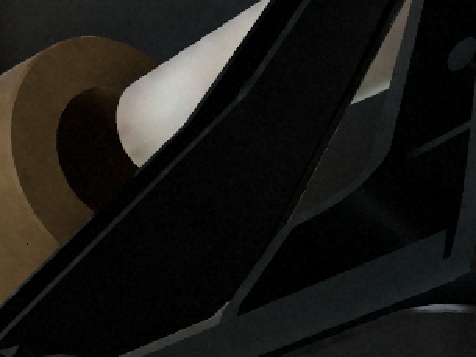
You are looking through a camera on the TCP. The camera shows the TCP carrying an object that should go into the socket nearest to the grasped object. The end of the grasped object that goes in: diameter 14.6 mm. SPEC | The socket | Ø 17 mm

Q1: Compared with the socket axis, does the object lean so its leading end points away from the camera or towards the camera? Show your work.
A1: Leading end at (155, 131)
10 mm back along its center line: (207, 104)
If it were straight, that would be at (206, 108)
The difference has a component of 3.1 px away from the camera
At about 6.18 px/mm, that's 3.1 / 6.18 = 0.5 mm
Its rear end leans asin(0.5 / 10) = 3° that way, so its leading end points towards the camera
Final answer: towards
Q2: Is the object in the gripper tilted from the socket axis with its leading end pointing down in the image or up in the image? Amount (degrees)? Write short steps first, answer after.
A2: Leading end at (155, 131)
10 mm back along its center line: (207, 104)
If it were straight, that would be at (206, 108)
The difference has a component of 3.8 px up in the image
At about 8.48 px/mm, that's 3.8 / 8.48 = 0.4 mm
Its rear end leans asin(0.4 / 10) = 2° that way, so its leading end points down in the image
Final answer: down, 2°
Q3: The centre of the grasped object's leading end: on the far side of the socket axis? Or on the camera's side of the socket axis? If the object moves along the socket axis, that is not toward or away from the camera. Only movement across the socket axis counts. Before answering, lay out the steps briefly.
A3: Leading end at (155, 131), socket at (115, 152)
Gap along the axis ≈ 2.5 mm
Pushed straight in, it lands at (143, 137)
Its miss has a component of 32.2 px away from the camera
Scale that way ≈ 6.26 px/mm
Offset = 32.2 / 6.26 = 5.1 mm
Final answer: far side
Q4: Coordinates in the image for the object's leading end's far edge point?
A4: (190, 116)
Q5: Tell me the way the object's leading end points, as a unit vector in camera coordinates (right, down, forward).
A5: [-0.64, 0.35, 0.69]
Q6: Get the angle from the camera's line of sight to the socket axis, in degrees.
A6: 39°
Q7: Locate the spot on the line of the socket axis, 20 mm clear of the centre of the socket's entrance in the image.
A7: (219, 105)
